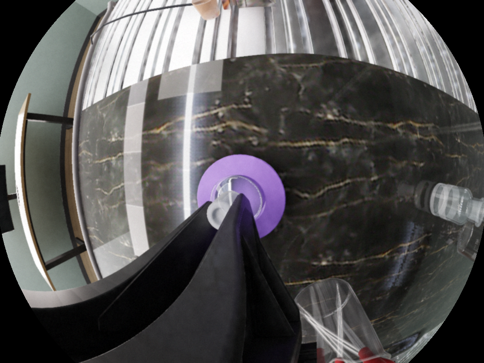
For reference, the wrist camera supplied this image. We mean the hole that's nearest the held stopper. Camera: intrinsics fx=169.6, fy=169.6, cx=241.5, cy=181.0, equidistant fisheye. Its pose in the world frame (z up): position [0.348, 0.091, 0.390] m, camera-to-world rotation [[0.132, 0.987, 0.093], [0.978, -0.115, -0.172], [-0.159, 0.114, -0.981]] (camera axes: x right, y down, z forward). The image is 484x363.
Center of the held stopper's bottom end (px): [236, 200]
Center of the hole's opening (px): [239, 200]
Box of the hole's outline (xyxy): [214, 175, 265, 225]
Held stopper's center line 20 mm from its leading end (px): [227, 210]
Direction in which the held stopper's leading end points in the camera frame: [0.26, -0.21, 0.94]
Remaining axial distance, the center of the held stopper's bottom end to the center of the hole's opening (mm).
Can't tell exactly from this far: probably 0 to 6 mm. A closer look would settle it.
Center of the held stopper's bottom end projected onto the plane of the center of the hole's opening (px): [237, 199]
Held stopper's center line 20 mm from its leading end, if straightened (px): [230, 207]
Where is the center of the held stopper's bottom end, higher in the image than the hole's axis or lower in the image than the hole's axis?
Higher
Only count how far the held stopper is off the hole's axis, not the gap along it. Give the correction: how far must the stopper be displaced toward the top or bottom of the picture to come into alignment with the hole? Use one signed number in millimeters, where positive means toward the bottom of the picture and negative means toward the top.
+1 mm
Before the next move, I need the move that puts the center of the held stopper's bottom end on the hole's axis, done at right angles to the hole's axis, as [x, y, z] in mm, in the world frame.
[1.5, 0.9, 0.0]
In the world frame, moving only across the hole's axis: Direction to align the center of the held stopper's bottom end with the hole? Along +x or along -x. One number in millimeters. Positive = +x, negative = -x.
1
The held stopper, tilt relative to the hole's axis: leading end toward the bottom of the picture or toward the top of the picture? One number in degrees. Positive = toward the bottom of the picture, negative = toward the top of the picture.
-6
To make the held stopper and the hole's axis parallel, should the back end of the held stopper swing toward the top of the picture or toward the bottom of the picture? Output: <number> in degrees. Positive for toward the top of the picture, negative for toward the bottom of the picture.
6
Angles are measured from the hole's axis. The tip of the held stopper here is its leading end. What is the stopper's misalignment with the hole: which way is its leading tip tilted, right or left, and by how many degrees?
Right, 6 degrees
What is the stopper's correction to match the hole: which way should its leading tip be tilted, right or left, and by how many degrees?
Left, 6 degrees
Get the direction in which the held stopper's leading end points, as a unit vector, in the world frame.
[-0.08, 0.11, -0.99]
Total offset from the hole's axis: 2 mm
